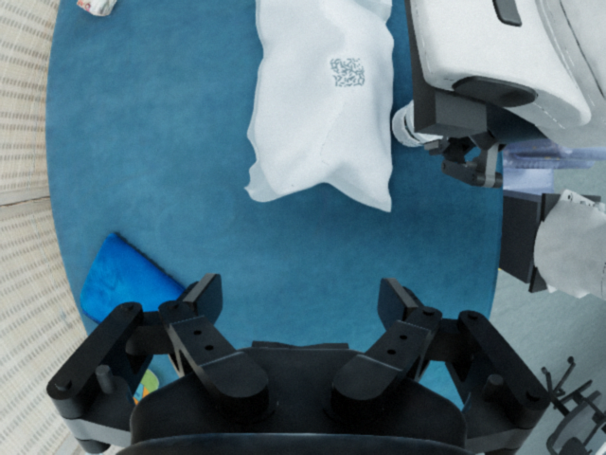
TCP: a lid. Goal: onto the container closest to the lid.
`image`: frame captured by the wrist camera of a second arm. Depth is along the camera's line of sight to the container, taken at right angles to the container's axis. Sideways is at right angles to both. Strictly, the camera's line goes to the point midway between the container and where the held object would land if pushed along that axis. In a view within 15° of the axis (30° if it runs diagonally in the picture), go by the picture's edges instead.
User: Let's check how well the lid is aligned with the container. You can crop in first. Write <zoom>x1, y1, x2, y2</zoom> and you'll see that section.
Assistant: <zoom>380, 70, 480, 170</zoom>
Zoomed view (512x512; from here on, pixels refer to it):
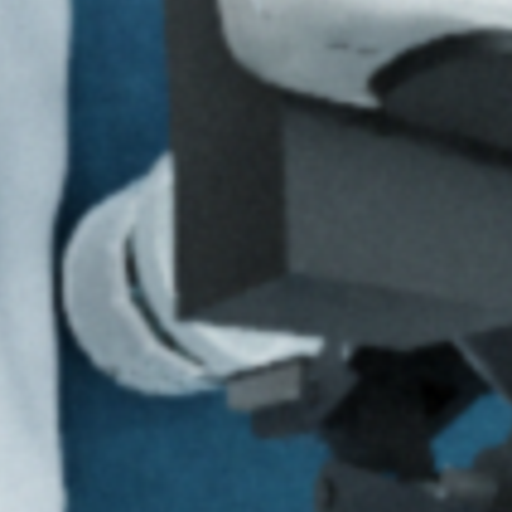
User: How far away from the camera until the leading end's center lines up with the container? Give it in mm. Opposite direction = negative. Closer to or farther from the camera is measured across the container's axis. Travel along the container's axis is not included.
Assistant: 3.0
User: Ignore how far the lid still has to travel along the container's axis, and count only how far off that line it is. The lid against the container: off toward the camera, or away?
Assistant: toward the camera
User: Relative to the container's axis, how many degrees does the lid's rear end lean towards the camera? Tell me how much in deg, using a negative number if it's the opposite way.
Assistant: 2
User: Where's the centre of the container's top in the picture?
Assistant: (215, 271)
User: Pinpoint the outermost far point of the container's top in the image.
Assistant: (298, 240)
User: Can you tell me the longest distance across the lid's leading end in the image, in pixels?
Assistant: 267
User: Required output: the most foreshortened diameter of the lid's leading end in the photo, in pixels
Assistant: 225
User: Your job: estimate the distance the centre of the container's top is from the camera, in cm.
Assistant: 33.4 cm
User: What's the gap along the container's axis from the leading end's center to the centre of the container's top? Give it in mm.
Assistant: Can't tell exactly at this size: roughly 14 to 48 mm. A closer look would help.
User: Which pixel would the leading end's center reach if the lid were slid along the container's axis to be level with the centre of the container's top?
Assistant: (202, 271)
